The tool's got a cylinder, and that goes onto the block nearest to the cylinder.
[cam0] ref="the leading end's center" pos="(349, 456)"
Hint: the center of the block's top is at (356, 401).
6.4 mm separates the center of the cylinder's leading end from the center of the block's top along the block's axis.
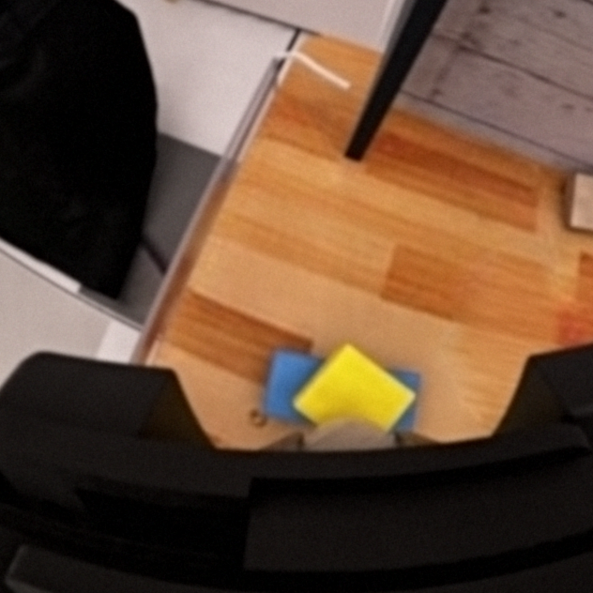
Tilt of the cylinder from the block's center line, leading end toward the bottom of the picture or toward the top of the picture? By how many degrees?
1° down
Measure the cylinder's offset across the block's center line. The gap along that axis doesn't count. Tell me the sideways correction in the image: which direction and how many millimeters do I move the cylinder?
Right, 3.2 mm
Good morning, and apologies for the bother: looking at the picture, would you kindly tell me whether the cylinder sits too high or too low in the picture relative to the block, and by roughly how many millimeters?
Too low, by 19.8 mm
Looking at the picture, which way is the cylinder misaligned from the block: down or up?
Down
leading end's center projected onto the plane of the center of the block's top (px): (347, 453)
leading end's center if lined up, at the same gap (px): (359, 402)
